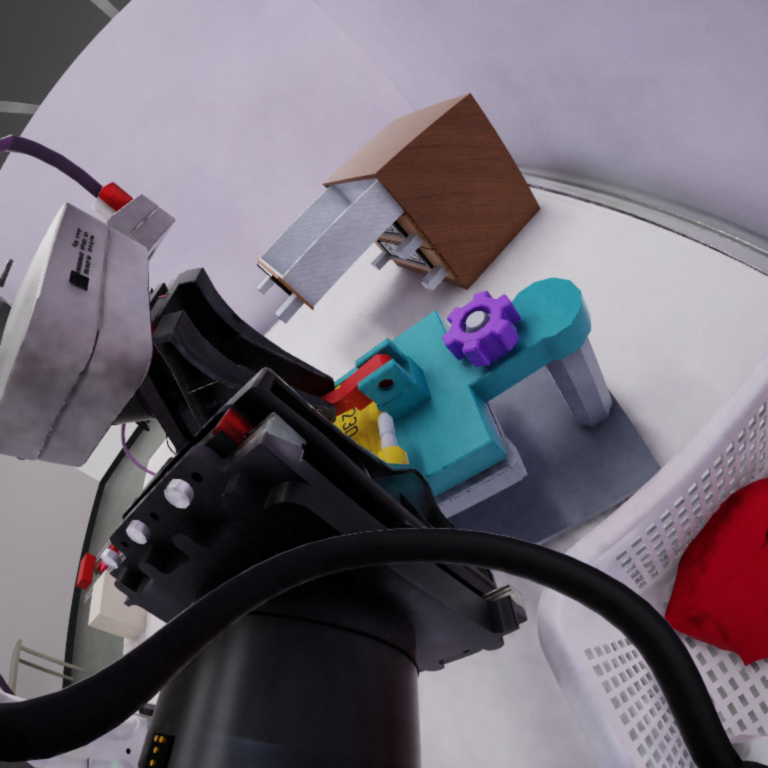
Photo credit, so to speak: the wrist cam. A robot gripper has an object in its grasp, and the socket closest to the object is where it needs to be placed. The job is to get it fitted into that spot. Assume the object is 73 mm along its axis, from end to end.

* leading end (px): x=384, y=415
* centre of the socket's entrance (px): x=386, y=386
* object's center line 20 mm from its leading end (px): x=388, y=438
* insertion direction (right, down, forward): [-0.12, -0.67, 0.73]
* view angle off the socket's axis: 43°
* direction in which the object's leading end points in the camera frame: [-0.11, -0.55, 0.83]
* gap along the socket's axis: 19 mm
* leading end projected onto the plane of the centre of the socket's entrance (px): x=380, y=393
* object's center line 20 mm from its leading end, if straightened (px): x=388, y=442
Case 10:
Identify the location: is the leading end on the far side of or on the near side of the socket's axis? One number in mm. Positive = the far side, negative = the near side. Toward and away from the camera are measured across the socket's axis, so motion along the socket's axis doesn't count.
5
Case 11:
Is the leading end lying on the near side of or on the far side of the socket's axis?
far side
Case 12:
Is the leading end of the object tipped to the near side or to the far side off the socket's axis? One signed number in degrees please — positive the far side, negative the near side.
9
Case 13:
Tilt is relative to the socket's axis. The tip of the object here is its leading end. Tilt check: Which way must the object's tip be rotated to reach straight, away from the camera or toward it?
The tip must be rotated 9° toward the camera.
